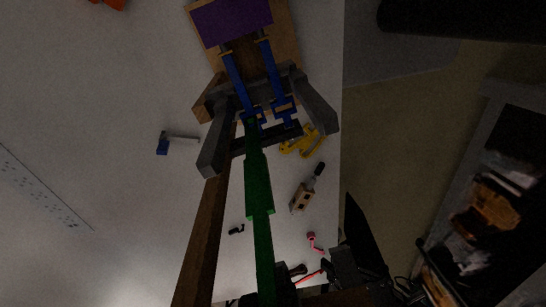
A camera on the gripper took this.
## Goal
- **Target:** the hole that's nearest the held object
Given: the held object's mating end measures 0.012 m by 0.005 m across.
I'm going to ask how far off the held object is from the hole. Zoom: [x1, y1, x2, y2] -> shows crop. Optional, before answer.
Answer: [200, 70, 300, 170]
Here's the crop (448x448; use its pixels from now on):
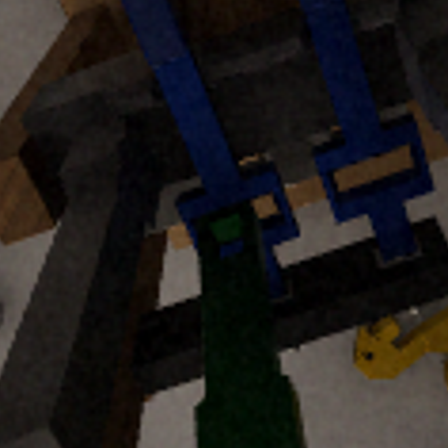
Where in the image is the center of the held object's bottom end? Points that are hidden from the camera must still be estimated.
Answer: (227, 209)
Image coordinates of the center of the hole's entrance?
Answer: (238, 221)
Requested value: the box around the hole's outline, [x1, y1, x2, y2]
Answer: [192, 192, 284, 249]
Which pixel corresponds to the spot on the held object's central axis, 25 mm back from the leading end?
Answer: (234, 281)
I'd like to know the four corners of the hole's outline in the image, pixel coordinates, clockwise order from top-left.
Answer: (192, 220), (272, 192), (284, 222), (206, 249)
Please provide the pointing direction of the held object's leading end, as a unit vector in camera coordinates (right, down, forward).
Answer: [-0.14, -0.66, 0.74]
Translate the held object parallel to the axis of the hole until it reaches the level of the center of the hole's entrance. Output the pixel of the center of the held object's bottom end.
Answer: (227, 206)
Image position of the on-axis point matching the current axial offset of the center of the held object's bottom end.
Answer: (238, 224)
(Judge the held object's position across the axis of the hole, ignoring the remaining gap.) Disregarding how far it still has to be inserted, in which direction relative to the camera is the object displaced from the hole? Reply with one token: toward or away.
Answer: toward
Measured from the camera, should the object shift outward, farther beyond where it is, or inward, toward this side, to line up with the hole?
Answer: Outward
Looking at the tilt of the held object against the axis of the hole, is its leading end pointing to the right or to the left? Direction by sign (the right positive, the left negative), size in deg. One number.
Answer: -3
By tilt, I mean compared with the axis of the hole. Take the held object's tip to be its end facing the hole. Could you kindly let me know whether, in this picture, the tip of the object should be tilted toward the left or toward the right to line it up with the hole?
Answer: The tip should be tilted toward the right.
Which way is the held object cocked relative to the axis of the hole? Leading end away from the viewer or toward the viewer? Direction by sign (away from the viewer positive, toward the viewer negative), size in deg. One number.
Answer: -9
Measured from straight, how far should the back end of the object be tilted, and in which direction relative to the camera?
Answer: 9°, toward the camera
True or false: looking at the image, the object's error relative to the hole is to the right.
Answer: False
